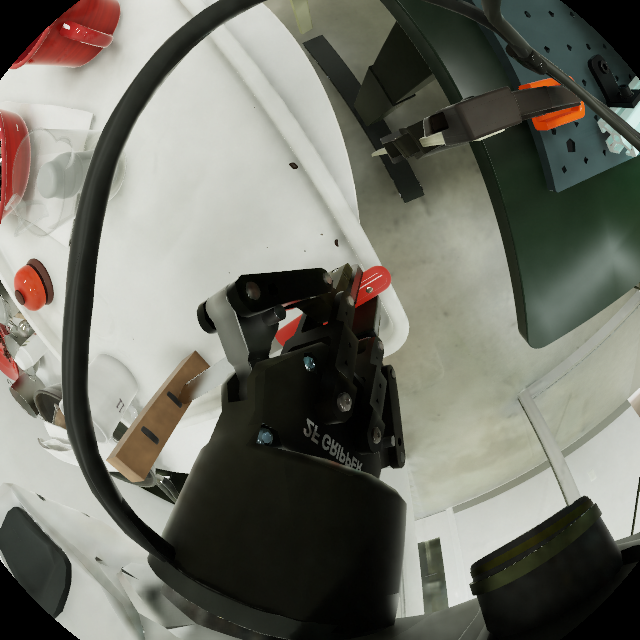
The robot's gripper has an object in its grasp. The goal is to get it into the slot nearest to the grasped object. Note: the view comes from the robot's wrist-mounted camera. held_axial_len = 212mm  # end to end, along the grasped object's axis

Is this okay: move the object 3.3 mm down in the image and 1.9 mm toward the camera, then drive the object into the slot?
No. That move goes the wrong way. Tilt the object's rear end 4 degrees toward the camera, pivoting on its leading end. Move the object 3.3 mm up in the image and 1.9 mm toward the camera. Then push it straight in.
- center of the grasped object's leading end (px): [178, 401]
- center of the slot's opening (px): [174, 399]
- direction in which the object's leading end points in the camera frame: [-0.82, 0.51, 0.27]
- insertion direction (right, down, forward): [-0.81, 0.47, 0.34]
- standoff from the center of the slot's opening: 1.7 mm
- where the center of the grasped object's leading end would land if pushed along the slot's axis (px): [177, 401]
